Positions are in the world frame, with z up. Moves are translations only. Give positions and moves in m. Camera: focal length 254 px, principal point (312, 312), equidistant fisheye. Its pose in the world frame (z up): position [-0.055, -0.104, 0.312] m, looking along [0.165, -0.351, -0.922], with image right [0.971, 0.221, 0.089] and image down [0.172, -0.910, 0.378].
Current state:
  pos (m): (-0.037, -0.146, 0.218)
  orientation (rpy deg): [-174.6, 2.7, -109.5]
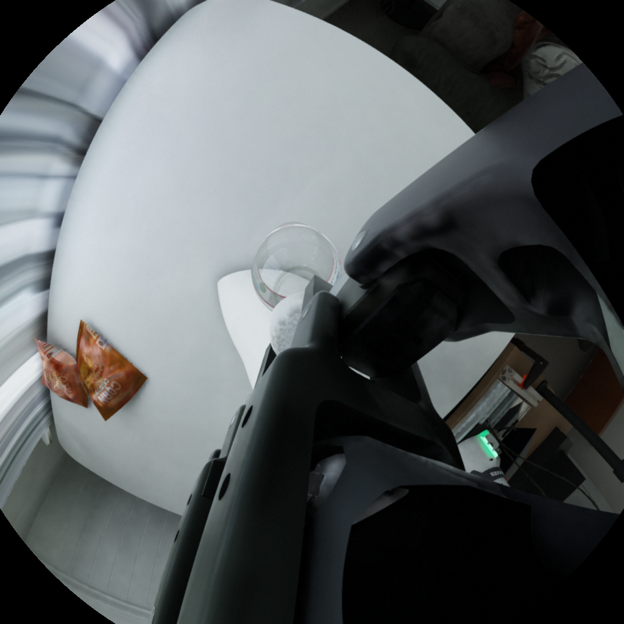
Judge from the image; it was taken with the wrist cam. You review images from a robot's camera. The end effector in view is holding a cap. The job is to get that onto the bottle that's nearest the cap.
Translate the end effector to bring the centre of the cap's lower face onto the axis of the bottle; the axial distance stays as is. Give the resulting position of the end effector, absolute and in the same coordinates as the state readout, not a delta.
(-0.038, -0.144, 0.218)
